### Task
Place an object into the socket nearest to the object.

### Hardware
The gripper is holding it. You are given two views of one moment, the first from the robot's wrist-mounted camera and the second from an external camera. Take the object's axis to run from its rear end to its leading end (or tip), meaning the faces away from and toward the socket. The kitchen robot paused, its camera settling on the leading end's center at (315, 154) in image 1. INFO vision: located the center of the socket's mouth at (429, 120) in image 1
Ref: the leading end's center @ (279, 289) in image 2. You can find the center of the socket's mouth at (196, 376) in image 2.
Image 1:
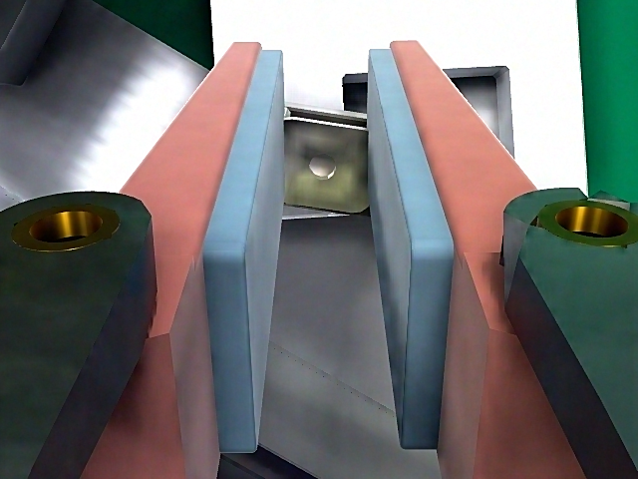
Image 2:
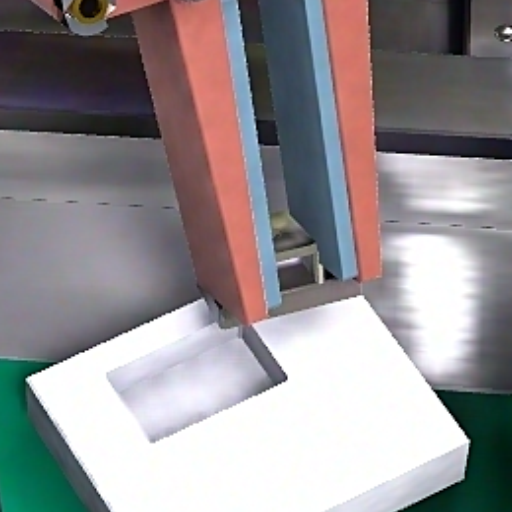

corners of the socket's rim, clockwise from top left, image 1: (341, 74), (509, 65), (515, 167), (348, 177)
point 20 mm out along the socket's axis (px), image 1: (456, 99)
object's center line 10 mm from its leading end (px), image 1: (314, 169)
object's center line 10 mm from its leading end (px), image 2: (275, 244)
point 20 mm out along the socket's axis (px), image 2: (198, 312)
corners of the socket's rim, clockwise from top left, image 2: (103, 373), (241, 310), (290, 379), (150, 444)
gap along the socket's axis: 6.7 mm
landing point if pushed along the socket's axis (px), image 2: (277, 311)
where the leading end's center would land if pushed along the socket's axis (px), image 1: (313, 159)
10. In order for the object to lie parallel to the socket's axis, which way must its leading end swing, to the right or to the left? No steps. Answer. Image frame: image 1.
left
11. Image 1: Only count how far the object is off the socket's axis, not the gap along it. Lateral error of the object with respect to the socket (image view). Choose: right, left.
Left
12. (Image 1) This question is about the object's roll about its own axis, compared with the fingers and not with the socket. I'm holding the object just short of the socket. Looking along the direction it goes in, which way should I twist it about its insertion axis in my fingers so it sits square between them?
Counterclockwise
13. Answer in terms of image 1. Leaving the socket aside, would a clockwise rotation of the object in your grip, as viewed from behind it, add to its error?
Yes
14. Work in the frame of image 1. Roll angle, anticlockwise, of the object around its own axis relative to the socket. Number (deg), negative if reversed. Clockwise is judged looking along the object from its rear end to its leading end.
-12
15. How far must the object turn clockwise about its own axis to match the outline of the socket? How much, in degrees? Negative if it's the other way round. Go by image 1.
-12
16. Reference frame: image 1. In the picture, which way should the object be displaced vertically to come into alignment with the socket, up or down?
Up
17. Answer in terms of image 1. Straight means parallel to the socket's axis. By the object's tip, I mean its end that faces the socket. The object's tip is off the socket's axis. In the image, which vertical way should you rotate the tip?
Down
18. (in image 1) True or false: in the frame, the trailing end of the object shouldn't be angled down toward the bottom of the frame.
True
